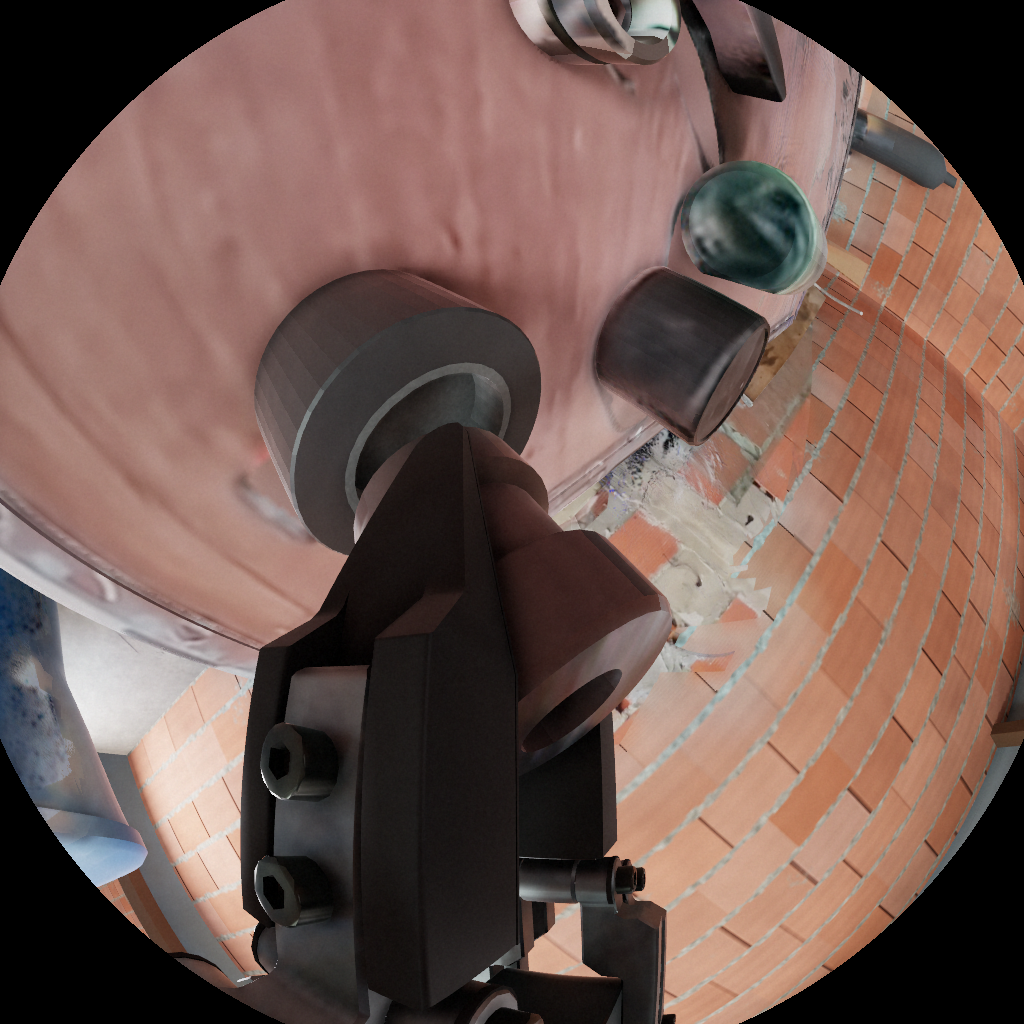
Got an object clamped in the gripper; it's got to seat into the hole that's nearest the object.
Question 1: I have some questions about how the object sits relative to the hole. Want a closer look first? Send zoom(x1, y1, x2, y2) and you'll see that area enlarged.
zoom(120, 260, 580, 720)
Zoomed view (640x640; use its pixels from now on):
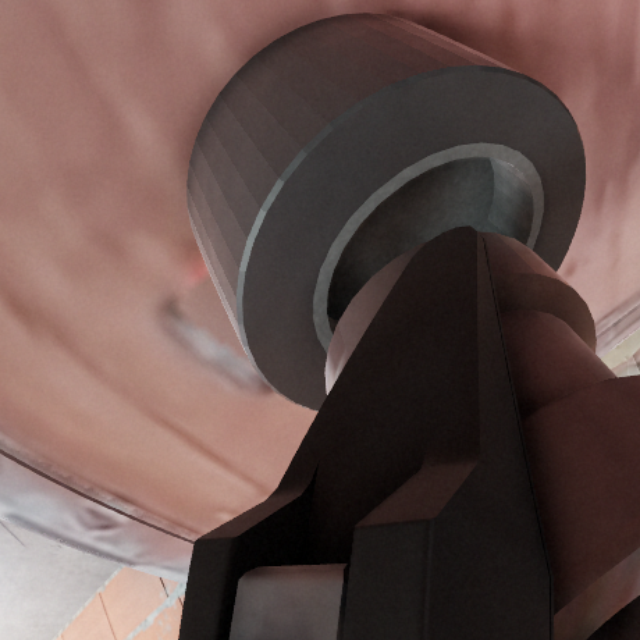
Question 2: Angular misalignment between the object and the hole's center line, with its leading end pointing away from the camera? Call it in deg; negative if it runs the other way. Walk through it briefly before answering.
If it were straight, the object would be seen about 57° from end-on
It's seen about 40° from end-on
Its tail end leans 57 - 40 = 17° closer to the camera, so its leading end points farther from the camera
Answer: 17
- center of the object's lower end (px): (443, 345)
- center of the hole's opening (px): (438, 267)
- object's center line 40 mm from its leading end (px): (632, 568)
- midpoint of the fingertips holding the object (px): (518, 333)
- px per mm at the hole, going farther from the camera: 4.3
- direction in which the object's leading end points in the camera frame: [-0.54, -0.51, 0.67]
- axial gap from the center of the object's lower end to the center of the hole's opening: 10.8 mm
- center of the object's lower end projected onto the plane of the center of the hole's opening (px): (403, 299)
